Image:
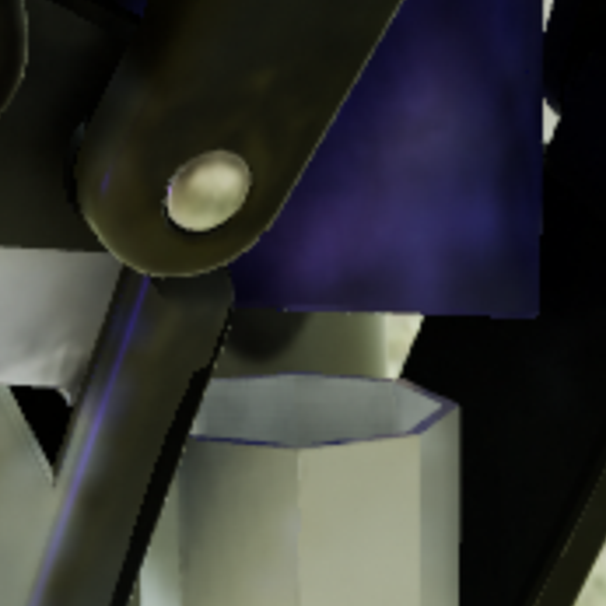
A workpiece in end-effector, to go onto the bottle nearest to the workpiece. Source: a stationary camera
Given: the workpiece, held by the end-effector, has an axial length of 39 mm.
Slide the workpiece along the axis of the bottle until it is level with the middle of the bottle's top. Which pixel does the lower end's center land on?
[295, 408]

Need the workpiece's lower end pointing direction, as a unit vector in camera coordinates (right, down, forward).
[-0.03, 1.00, 0.01]

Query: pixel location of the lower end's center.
[294, 310]

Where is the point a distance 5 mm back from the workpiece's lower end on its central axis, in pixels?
[297, 242]

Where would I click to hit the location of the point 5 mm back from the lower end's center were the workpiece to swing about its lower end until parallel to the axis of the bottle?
[293, 242]

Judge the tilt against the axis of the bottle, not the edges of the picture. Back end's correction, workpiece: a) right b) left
b

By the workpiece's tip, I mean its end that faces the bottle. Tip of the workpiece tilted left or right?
Left

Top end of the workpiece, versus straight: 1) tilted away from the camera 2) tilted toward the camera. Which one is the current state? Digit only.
1

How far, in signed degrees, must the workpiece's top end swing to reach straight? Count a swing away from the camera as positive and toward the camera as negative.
-11°

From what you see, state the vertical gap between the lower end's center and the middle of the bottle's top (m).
0.0073 m

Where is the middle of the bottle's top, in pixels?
[297, 406]

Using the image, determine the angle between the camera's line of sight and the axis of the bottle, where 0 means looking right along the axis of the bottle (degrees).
76°

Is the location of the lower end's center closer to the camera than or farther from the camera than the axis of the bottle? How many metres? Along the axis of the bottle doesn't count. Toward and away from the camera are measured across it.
Closer, 0.0005 m

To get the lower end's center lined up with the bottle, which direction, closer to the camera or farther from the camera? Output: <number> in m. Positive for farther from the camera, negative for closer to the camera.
+0.0005

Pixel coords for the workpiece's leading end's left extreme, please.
[54, 302]
